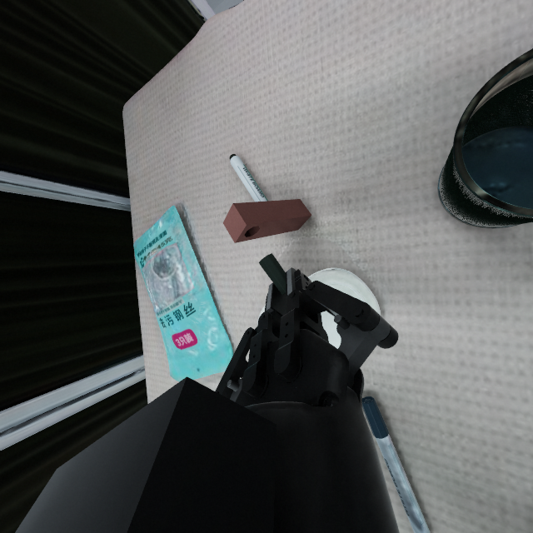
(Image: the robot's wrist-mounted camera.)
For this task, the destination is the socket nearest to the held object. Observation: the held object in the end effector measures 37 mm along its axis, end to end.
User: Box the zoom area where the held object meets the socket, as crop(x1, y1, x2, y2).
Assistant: crop(210, 200, 310, 300)
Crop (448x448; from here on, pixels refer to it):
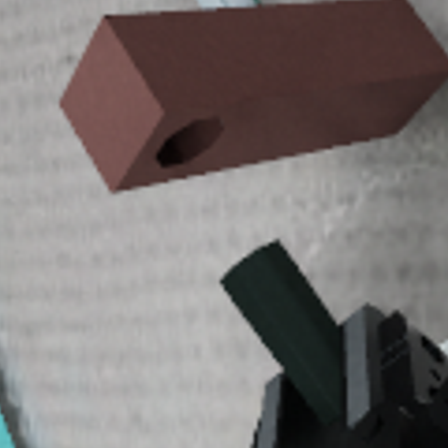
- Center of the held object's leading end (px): (250, 262)
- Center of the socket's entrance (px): (190, 142)
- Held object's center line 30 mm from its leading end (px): (334, 380)
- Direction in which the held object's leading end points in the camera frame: [-0.57, -0.80, 0.17]
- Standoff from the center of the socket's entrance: 0.0312 m
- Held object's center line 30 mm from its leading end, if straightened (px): (326, 384)
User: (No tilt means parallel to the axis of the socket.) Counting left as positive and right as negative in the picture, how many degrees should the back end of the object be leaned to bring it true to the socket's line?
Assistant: 4°
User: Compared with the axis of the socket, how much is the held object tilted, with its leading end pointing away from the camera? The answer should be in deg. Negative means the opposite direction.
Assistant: -5
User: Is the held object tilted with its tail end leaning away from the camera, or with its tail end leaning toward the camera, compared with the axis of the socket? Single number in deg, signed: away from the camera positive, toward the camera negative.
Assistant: +5
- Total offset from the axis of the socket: 0.0039 m
